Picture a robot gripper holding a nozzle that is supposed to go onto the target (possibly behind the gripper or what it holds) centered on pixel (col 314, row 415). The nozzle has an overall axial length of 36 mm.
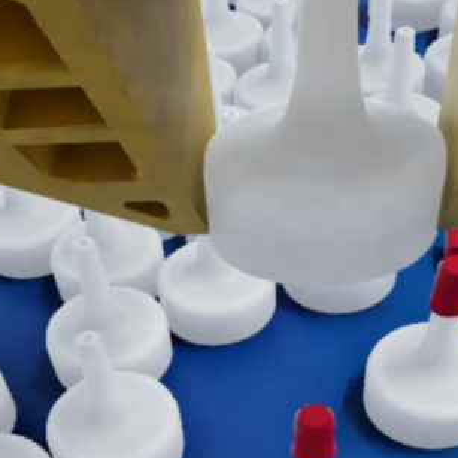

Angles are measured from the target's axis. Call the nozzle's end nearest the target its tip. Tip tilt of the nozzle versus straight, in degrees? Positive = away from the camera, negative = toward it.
-8°
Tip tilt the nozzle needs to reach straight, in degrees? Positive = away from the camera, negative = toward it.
+8°
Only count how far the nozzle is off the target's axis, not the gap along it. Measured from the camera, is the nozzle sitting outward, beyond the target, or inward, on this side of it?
Outward
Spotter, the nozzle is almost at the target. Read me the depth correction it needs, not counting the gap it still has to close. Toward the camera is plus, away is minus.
+2 mm
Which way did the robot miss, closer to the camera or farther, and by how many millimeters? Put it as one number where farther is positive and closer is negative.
+2 mm
